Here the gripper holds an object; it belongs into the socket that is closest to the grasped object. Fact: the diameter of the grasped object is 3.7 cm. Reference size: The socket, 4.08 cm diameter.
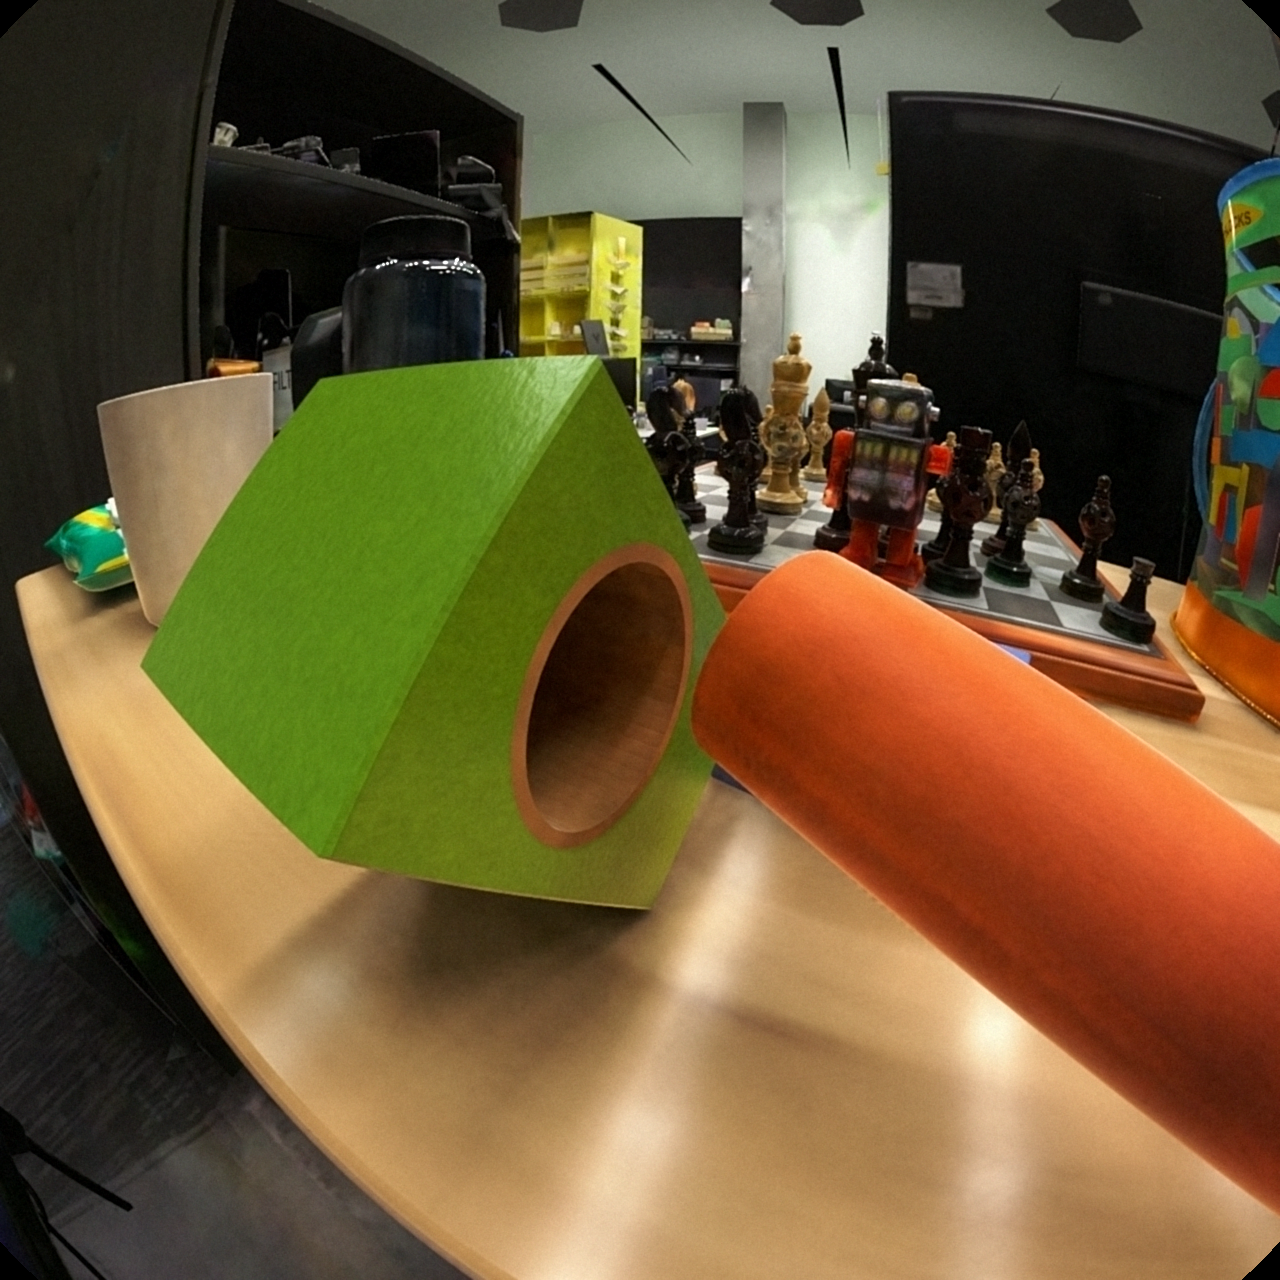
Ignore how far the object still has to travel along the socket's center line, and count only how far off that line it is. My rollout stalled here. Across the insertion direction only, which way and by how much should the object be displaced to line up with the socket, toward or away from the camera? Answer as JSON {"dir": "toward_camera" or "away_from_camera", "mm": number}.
{"dir": "toward_camera", "mm": 14.6}
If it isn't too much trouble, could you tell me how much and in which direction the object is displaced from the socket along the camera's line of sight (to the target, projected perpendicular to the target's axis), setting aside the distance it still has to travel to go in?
14.6 mm away from the camera
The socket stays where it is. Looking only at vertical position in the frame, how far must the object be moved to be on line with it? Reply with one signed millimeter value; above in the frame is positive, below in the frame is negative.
-13.1 mm
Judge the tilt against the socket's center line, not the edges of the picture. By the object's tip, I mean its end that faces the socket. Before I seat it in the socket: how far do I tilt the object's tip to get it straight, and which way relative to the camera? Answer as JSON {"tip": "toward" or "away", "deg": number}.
{"tip": "toward", "deg": 12}
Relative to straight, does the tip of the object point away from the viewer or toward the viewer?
away
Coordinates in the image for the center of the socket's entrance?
[619, 701]
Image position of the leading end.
[776, 657]
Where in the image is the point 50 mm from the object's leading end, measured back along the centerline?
[1048, 852]
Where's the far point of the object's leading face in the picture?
[814, 682]
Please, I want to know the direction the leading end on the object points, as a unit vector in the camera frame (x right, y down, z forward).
[-0.61, -0.49, 0.62]
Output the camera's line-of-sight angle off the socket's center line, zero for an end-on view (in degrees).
62 degrees
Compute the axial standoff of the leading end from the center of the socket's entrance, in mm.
16.5 mm
